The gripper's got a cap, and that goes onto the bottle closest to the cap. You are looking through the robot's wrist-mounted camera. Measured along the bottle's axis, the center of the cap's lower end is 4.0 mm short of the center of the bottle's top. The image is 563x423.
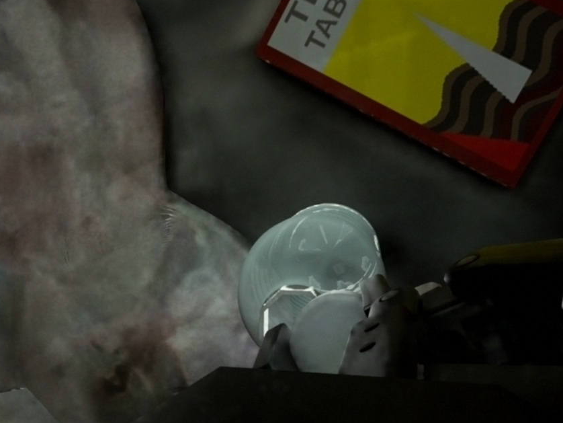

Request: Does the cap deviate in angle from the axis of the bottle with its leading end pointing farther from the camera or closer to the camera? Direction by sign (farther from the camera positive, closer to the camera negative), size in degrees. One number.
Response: 5
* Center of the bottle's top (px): (295,326)
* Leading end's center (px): (342,338)
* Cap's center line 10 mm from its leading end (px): (339,344)
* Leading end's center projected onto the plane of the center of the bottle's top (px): (342,334)
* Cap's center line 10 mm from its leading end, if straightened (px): (341,347)
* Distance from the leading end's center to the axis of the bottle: 15.2 mm
